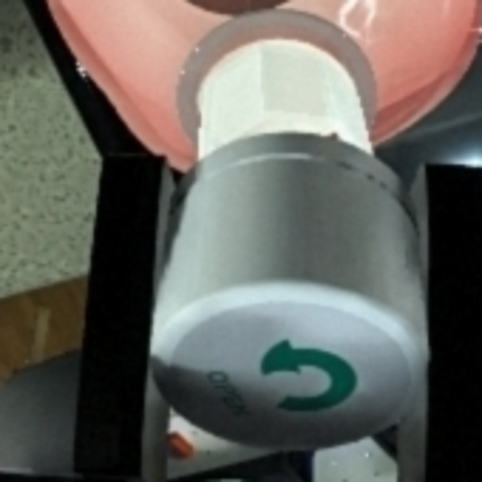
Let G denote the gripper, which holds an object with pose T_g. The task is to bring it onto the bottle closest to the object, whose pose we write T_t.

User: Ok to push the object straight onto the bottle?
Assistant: Not yet. Tilt the object's rear end 4.5 degrees to the right and 3.8 degrees toward the viewer, pivoting on its leading end. Shift the object 4 mm away from the viewer. Then guide it straight on.
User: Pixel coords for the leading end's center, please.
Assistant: (292, 231)
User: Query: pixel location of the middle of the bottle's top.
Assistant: (286, 186)
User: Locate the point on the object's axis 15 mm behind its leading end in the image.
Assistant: (290, 324)
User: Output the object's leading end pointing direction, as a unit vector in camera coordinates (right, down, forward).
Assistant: [0.00, -0.71, 0.71]
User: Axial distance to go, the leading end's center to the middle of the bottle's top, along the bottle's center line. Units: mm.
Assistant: 15 mm
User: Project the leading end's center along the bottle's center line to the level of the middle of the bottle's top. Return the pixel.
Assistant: (286, 163)
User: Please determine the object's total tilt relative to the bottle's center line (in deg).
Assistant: 5.9
